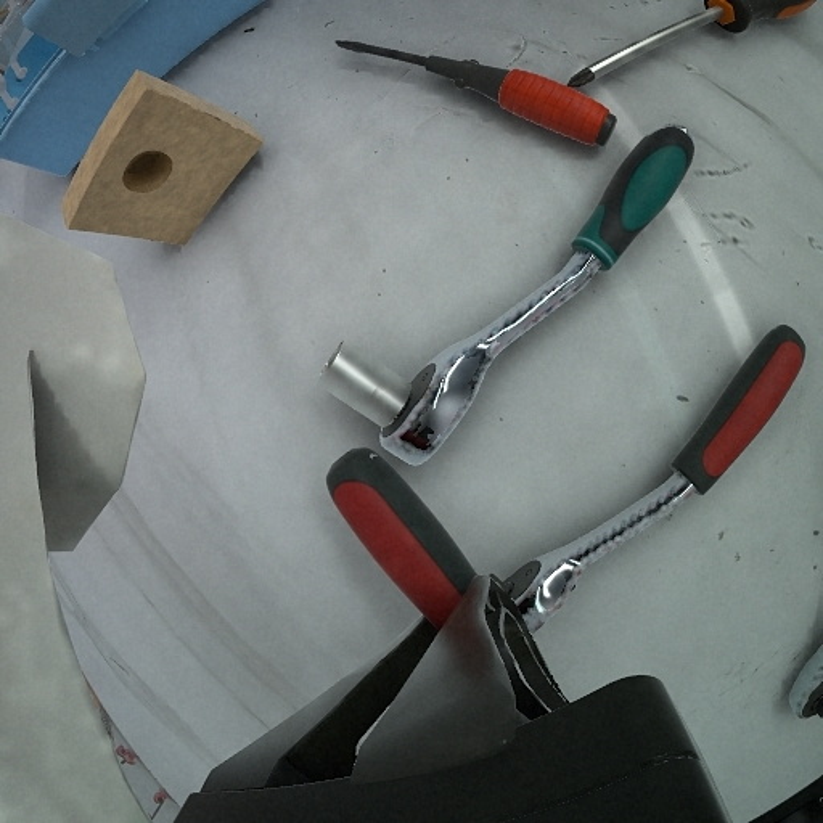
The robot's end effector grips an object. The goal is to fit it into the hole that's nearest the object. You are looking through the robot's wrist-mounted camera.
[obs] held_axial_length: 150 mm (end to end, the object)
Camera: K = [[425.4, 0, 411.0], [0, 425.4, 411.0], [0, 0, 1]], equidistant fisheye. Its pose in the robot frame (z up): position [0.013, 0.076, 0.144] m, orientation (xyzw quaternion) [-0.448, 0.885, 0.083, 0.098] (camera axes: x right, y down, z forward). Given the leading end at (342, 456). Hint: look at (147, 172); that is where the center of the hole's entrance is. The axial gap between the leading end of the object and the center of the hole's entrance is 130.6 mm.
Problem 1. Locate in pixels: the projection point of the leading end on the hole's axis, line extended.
(321, 471)

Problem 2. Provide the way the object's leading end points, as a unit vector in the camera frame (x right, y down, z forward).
[-0.59, -0.80, 0.08]

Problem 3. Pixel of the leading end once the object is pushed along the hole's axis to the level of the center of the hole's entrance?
(163, 162)

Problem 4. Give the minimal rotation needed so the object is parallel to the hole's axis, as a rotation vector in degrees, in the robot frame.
[0, 1, -1]

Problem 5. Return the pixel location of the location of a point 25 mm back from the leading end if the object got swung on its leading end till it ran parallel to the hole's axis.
(398, 535)

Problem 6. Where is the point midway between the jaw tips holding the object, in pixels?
(465, 611)

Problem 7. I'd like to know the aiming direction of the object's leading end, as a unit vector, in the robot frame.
[1.00, 0.01, 0.02]

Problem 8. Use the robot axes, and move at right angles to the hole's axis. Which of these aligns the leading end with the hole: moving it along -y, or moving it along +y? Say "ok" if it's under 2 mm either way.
+y

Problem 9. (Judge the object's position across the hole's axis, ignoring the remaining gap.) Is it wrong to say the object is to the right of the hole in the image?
No

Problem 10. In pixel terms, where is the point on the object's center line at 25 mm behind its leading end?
(399, 534)

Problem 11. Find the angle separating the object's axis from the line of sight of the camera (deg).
85
